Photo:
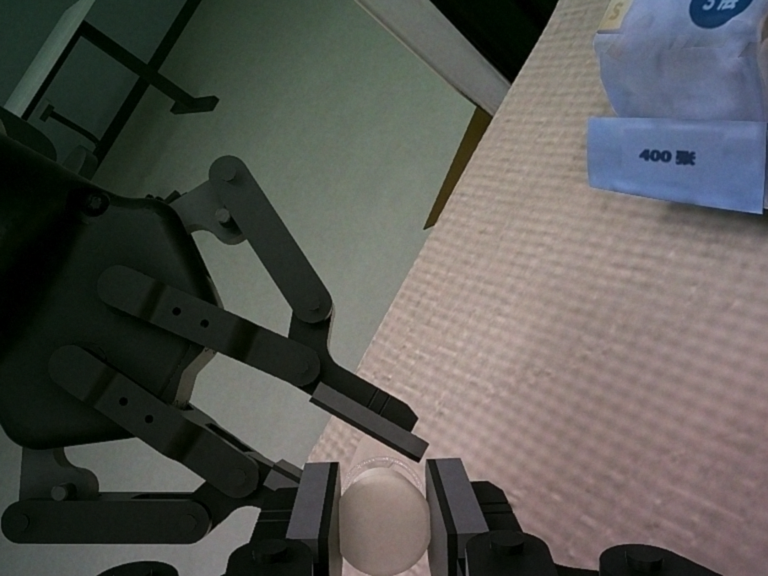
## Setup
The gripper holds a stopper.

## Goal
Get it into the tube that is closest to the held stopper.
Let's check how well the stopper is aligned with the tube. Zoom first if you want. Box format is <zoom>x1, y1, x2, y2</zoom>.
<zoom>290, 416, 450, 576</zoom>
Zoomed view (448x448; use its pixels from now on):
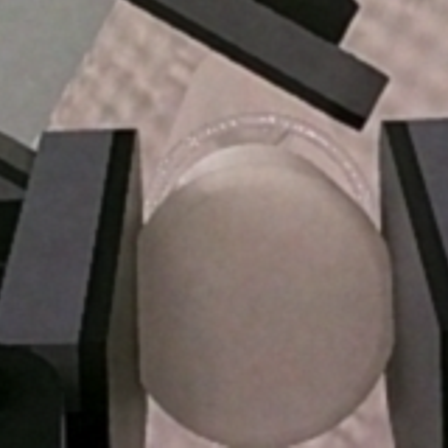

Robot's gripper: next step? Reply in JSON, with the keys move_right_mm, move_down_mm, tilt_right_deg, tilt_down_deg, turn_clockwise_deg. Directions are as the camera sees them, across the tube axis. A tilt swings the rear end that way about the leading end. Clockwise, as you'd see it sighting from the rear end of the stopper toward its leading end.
{"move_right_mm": 0.4, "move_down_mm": 0.0, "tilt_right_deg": 0, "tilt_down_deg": -1, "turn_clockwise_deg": 0}

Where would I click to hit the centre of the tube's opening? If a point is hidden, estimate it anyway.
(258, 235)

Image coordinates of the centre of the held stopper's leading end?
(254, 244)

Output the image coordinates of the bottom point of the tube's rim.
(258, 344)

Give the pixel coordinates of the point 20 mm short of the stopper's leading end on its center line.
(257, 284)

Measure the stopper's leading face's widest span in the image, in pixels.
206

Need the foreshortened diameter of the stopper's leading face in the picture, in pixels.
199

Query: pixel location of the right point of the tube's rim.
(363, 235)

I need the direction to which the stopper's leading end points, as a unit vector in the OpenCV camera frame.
[-0.02, 0.12, 0.99]

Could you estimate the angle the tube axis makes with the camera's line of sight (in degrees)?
7

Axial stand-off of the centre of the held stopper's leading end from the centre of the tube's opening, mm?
Unclear from nearly end-on: roughly 0 to 15 mm. A look from the side would help.

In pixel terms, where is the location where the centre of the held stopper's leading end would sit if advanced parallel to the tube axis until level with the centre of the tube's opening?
(254, 235)

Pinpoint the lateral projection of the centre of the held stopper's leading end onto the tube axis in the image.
(259, 243)
